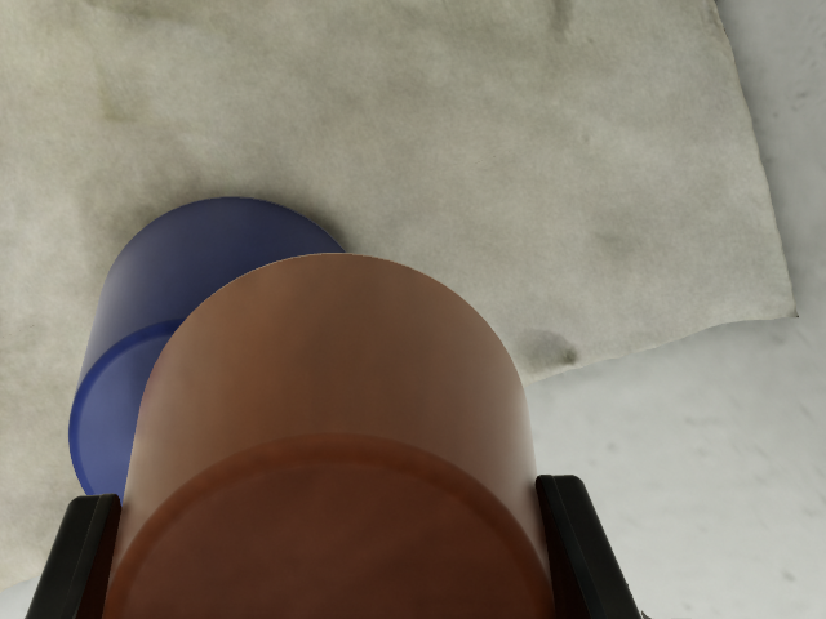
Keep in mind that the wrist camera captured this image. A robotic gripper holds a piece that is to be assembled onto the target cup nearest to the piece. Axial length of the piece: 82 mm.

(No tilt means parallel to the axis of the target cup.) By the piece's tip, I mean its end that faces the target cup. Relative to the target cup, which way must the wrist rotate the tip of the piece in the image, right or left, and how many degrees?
Left, 2 degrees

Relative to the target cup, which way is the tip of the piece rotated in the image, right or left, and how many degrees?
Right, 2 degrees

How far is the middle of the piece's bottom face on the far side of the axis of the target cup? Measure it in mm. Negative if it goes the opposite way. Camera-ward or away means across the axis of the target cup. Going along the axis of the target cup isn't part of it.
-7

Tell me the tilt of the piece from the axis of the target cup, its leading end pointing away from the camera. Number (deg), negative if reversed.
6

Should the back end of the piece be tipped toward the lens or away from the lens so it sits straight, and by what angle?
Away from the lens, 6°

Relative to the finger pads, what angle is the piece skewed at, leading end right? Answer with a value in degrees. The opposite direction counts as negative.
1
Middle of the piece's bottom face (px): (336, 444)
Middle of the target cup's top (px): (199, 445)
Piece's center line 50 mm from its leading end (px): (334, 547)
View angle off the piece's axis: 18°
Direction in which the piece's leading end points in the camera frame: [-0.07, -0.17, 0.98]
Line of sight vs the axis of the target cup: 25°
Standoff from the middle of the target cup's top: 6 mm
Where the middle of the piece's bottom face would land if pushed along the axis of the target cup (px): (336, 432)
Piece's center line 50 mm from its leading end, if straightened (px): (338, 580)
